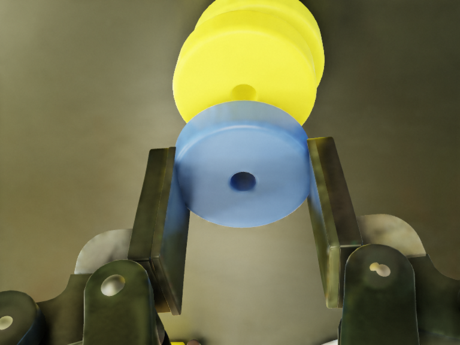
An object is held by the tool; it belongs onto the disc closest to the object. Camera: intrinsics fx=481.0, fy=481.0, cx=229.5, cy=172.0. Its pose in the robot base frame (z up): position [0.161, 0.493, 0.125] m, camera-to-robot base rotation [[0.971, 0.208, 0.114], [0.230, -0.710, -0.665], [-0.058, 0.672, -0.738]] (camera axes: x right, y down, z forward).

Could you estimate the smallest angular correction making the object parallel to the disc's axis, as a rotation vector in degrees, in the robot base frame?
[1, -3, 0]
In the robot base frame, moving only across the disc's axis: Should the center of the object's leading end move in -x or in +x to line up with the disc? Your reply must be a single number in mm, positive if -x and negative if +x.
+4
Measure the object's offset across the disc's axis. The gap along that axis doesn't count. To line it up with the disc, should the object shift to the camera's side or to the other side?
the camera's side
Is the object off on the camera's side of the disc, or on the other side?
the other side
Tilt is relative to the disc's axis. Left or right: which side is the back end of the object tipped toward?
Right
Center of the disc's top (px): [243, 96]
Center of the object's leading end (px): [242, 154]
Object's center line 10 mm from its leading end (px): [243, 179]
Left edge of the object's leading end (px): [174, 152]
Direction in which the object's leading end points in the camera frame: [0.00, -0.67, 0.75]
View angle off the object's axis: 40°
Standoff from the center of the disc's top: 3 mm
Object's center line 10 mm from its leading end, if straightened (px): [240, 180]
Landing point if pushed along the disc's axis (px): [242, 147]
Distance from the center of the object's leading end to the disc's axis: 17 mm
